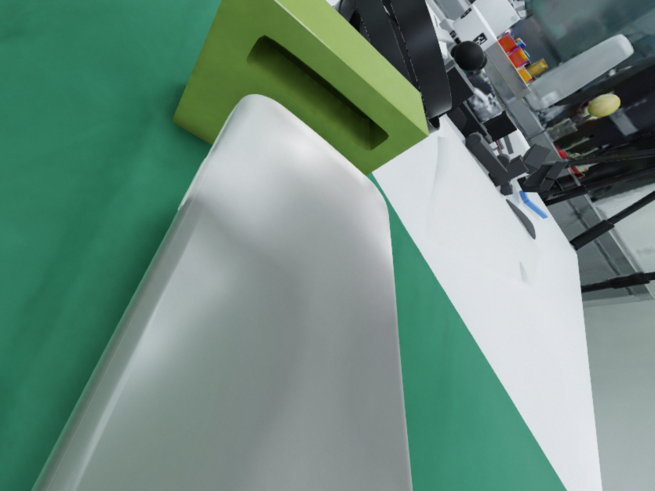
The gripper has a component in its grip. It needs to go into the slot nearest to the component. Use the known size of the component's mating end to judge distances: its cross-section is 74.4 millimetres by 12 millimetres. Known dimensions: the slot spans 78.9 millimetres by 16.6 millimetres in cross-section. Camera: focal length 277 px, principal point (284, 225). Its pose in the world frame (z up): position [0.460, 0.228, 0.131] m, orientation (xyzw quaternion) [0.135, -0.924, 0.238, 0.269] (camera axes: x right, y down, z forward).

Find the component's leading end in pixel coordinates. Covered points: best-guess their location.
(320, 151)
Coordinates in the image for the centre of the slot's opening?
(324, 102)
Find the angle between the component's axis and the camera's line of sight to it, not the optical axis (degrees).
37 degrees
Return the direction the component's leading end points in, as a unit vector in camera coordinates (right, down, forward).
[0.15, -0.78, 0.61]
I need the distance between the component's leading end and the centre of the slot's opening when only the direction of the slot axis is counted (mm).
34.5 mm
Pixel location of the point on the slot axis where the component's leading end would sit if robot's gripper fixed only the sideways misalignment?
(321, 154)
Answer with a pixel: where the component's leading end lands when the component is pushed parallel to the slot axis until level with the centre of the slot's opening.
(324, 98)
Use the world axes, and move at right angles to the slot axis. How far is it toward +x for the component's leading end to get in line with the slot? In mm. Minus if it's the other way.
-1.4
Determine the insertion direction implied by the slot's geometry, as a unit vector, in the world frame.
[0.00, -1.00, 0.00]
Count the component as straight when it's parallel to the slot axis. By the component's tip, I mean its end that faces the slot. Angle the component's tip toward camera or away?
toward
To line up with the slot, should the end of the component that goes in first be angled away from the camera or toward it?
toward
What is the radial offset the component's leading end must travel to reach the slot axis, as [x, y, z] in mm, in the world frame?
[-1.4, 0.0, -1.2]
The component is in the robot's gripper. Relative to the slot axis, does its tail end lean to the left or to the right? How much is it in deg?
left, 1 degree
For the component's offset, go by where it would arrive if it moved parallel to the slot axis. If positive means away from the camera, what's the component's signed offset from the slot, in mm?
-1.8 mm
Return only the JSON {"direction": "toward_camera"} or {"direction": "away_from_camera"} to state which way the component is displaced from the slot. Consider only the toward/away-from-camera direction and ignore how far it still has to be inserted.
{"direction": "toward_camera"}
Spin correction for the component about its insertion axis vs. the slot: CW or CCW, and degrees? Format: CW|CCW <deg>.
CCW 2
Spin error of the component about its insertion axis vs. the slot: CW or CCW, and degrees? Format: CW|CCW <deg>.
CW 2
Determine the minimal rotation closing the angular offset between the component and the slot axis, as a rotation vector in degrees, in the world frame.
[-4, 0, 5]
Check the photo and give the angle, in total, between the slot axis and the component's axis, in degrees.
7 degrees
